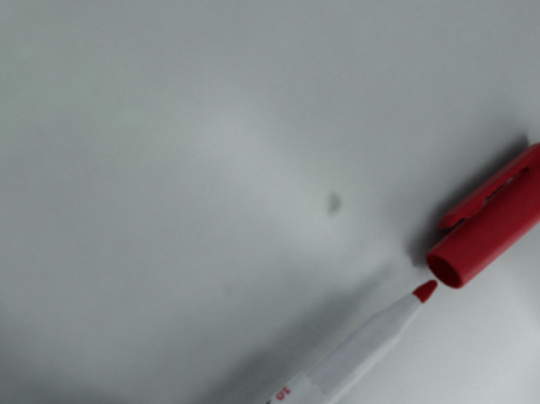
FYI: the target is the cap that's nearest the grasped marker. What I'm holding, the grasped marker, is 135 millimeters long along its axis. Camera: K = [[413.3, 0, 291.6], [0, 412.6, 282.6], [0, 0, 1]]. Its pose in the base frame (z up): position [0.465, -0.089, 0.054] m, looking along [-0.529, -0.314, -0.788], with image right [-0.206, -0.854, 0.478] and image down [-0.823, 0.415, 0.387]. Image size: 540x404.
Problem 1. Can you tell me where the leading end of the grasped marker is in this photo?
(436, 281)
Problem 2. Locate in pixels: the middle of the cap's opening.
(443, 271)
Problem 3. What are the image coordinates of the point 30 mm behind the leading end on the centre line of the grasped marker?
(335, 373)
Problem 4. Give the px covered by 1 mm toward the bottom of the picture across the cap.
4.5
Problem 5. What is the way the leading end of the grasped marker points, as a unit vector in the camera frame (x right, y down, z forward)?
[0.75, -0.63, 0.19]
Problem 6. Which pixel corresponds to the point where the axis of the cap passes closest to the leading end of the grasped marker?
(430, 282)
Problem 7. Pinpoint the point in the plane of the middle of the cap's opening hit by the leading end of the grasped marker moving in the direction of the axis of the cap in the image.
(449, 269)
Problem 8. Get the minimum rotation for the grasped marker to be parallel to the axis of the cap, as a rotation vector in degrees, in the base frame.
[-2, -1, 0]
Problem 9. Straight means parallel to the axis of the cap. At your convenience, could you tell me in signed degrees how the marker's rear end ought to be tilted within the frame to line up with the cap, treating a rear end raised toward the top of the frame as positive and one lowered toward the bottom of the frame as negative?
+2°
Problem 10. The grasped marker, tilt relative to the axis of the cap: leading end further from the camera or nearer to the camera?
Further
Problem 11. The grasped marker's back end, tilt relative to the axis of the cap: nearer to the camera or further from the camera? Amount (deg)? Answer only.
Nearer, 2°
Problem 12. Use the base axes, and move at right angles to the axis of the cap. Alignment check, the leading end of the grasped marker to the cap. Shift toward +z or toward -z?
-z
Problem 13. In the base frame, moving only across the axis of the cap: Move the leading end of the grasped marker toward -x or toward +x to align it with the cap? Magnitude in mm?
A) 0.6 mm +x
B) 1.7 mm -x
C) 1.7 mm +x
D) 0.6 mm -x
B
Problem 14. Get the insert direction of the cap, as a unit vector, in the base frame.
[0.27, -0.96, 0.01]
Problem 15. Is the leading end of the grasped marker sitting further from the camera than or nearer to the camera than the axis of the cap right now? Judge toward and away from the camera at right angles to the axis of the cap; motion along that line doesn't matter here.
Nearer
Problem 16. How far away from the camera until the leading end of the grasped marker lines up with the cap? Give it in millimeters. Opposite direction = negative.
2.9
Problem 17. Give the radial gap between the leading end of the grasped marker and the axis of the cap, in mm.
2.9 mm
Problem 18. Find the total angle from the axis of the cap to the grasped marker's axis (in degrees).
3°
